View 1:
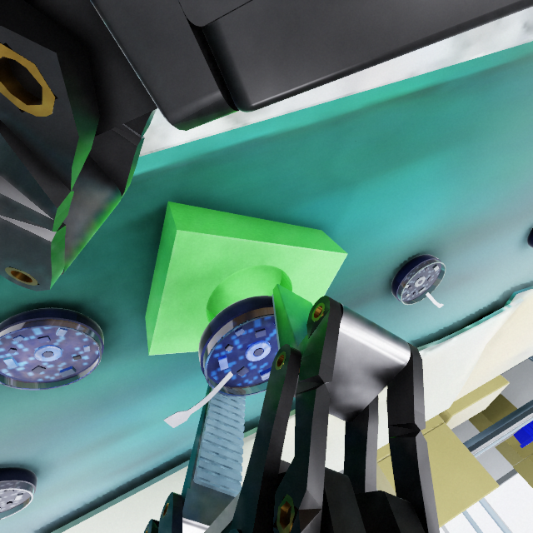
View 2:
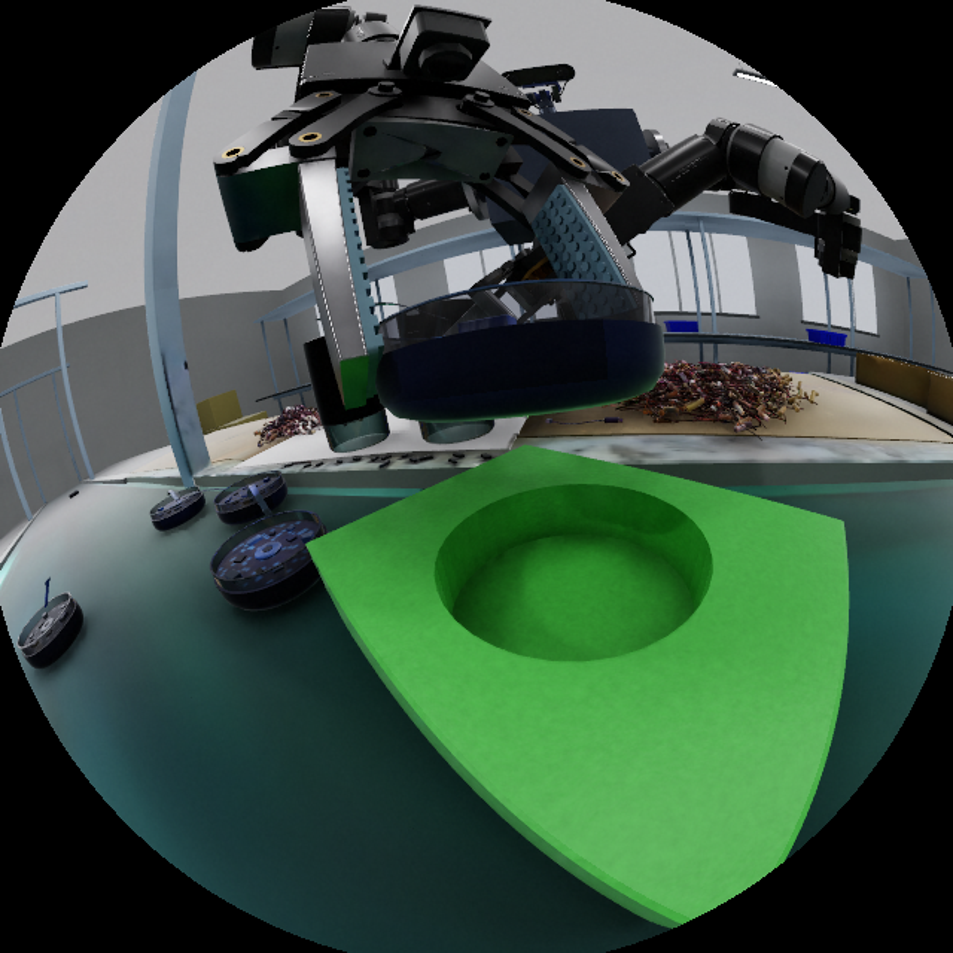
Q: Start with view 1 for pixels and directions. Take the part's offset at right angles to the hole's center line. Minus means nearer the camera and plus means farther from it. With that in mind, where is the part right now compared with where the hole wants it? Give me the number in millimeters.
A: -11.5 mm
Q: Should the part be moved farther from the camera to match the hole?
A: Yes
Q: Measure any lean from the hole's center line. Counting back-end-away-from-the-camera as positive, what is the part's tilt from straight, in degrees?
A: -5 degrees
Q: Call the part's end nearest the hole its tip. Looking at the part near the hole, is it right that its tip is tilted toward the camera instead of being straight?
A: No
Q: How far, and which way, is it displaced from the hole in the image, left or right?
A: 9.8 mm left
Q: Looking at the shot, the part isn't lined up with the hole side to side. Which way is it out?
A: Left
